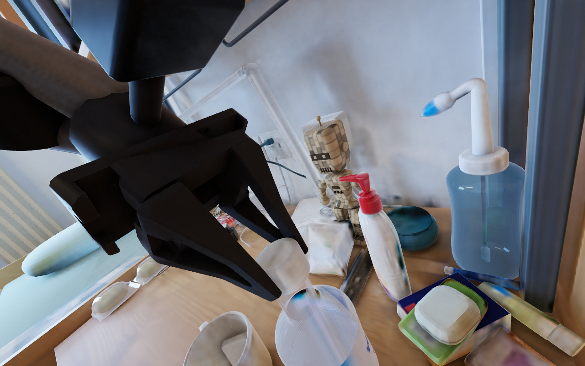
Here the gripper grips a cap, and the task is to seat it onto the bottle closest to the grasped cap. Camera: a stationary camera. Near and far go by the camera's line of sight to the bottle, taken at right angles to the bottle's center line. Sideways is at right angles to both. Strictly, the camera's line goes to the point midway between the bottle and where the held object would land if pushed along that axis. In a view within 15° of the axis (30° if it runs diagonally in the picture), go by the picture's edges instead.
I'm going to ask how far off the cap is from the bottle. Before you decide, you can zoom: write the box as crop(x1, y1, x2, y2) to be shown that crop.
crop(240, 230, 340, 330)
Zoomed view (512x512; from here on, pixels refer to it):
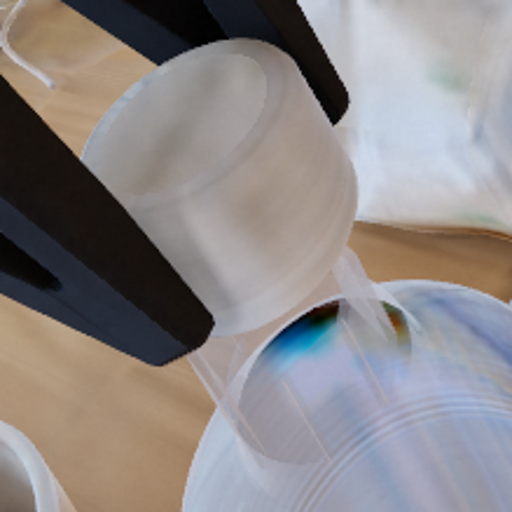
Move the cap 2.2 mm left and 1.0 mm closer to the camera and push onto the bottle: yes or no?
No. Swing the cap's top 4 deg closer to the camera, pivoting on its bottom. Then make that move, and guide it straight on.
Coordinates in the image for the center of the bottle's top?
(266, 297)
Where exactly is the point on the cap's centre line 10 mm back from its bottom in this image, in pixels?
(217, 177)
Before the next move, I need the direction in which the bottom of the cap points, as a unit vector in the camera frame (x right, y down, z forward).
[0.42, 0.85, 0.32]
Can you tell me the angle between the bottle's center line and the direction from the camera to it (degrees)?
44
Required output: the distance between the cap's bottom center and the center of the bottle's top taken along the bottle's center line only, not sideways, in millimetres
7.8
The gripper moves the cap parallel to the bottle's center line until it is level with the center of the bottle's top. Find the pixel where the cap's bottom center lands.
(277, 280)
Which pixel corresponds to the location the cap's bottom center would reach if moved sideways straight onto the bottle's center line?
(241, 253)
